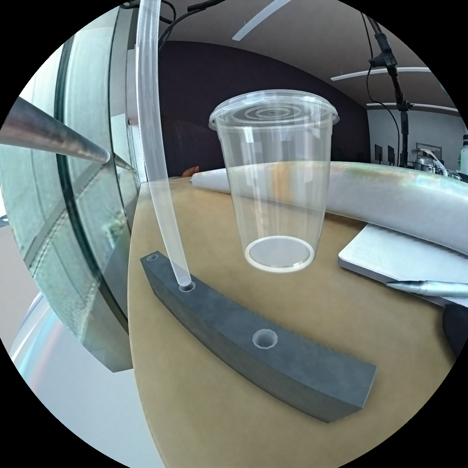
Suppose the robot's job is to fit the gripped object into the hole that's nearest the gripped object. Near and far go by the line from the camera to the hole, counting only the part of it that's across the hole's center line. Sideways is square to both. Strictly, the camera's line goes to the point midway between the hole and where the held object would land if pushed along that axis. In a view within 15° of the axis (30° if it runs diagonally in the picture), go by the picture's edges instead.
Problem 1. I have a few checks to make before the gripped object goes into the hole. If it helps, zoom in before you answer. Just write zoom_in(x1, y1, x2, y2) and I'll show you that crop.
zoom_in(130, 230, 240, 340)
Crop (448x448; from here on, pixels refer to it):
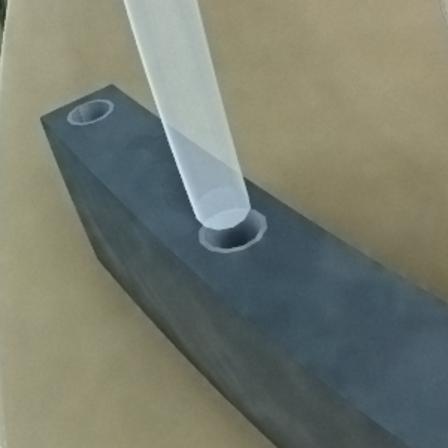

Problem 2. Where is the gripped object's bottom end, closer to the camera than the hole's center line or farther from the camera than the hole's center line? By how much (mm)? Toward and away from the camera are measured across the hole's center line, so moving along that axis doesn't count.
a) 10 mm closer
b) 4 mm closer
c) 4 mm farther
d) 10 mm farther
b

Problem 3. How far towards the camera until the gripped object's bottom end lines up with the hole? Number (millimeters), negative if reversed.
-4

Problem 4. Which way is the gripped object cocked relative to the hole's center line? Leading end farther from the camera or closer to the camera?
Farther
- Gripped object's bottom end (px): (222, 207)
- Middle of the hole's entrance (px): (232, 229)
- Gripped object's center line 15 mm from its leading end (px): (189, 101)
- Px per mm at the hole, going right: 8.7
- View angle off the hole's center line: 53 degrees
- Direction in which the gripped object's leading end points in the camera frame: [0.02, 0.82, 0.58]
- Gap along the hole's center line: 6 mm
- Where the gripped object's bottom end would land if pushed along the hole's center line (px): (235, 248)
